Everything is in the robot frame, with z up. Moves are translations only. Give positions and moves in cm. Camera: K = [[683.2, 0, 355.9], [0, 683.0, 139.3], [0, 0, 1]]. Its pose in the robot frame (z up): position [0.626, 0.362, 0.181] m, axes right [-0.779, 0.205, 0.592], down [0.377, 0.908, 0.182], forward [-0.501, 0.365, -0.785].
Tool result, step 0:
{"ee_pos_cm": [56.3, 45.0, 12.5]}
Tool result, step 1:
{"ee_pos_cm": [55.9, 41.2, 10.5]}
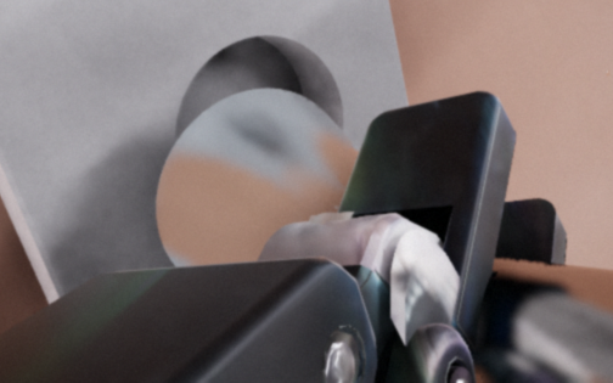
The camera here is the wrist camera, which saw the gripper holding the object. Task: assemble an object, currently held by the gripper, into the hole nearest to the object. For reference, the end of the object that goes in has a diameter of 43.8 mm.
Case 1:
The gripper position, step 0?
[56.3, 45.0, 12.5]

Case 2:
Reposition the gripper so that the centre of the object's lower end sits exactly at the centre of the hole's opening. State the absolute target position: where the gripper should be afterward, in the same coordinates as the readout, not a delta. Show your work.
Now at [55.9, 41.2, 10.5]
Move by [-1.6, -0.3, -2.3]
x: 55.9 - 1.6 = 54.3
y: 41.2 - 0.3 = 40.9
z: 10.5 - 2.3 = 8.2
Final answer: [54.3, 40.9, 8.2]

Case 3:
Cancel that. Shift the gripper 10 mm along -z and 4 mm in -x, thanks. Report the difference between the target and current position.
[-0.4, 0.0, -1.0]
